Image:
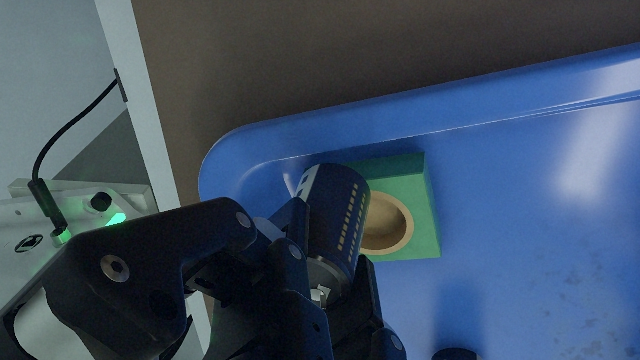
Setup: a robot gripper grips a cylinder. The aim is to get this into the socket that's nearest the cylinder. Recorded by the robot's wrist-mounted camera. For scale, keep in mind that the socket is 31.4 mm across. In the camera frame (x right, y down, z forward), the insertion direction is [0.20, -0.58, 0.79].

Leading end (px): (334, 191)
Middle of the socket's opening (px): (371, 224)
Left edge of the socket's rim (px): (337, 216)
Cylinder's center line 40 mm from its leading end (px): (313, 260)
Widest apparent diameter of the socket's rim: 70 px
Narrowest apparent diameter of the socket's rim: 53 px
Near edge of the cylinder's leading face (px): (340, 162)
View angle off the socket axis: 41°
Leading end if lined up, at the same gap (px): (369, 235)
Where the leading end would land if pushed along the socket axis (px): (337, 181)
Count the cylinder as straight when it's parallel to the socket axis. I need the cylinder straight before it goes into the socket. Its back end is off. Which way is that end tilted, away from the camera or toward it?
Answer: Away from the camera.
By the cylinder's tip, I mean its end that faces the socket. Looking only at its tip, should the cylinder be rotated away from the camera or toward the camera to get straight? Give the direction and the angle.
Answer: Away from the camera, 2°
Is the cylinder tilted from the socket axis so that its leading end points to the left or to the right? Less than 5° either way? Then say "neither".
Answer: neither
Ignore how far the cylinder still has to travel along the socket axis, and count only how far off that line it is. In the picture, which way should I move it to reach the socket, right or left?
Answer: right
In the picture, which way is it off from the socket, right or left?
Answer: left
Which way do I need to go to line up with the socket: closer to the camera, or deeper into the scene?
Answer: Deeper into the scene.
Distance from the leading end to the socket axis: 0.027 m
